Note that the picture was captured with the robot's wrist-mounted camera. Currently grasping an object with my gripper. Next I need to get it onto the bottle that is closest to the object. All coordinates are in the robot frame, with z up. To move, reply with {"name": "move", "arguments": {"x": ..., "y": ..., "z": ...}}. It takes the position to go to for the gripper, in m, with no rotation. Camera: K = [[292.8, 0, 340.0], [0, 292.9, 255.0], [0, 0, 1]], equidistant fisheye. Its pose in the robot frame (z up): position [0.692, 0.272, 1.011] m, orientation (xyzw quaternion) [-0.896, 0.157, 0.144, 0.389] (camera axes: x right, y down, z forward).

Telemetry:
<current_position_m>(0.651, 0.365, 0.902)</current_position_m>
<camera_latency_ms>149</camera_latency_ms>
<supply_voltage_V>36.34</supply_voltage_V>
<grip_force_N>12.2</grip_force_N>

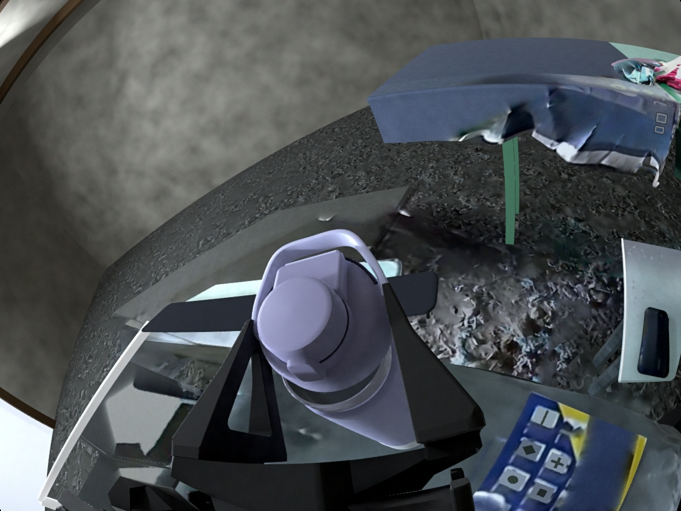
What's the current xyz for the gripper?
(0.651, 0.365, 0.902)
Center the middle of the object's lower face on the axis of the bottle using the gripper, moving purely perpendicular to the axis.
{"name": "move", "arguments": {"x": 0.646, "y": 0.356, "z": 0.902}}
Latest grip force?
12.2 N
